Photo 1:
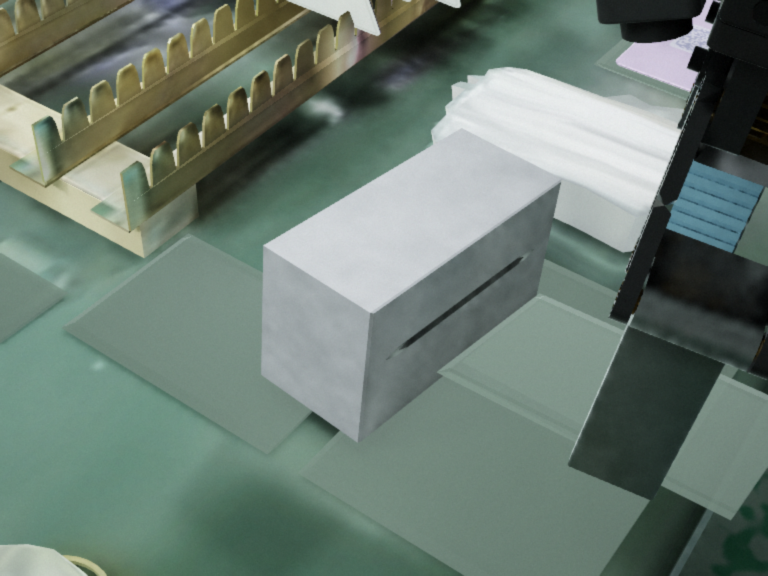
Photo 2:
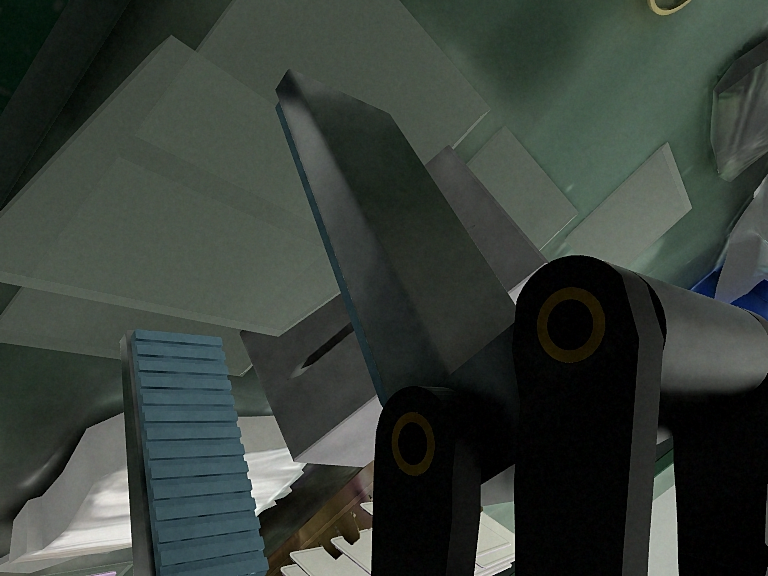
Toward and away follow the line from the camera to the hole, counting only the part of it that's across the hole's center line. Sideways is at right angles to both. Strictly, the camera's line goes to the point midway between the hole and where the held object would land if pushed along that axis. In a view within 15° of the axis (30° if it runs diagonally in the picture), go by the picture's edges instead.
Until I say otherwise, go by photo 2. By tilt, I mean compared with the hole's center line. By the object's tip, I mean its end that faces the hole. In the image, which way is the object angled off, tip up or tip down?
Tip up
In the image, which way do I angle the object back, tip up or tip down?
Tip down
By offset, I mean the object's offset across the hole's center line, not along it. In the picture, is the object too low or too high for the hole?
It's too high in the picture.
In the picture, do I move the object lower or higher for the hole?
Move it lower in the picture.
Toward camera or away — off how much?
2.3 mm away from the camera.
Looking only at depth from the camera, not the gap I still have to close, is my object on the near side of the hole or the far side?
It's on the far side.
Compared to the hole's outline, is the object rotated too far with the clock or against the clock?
with
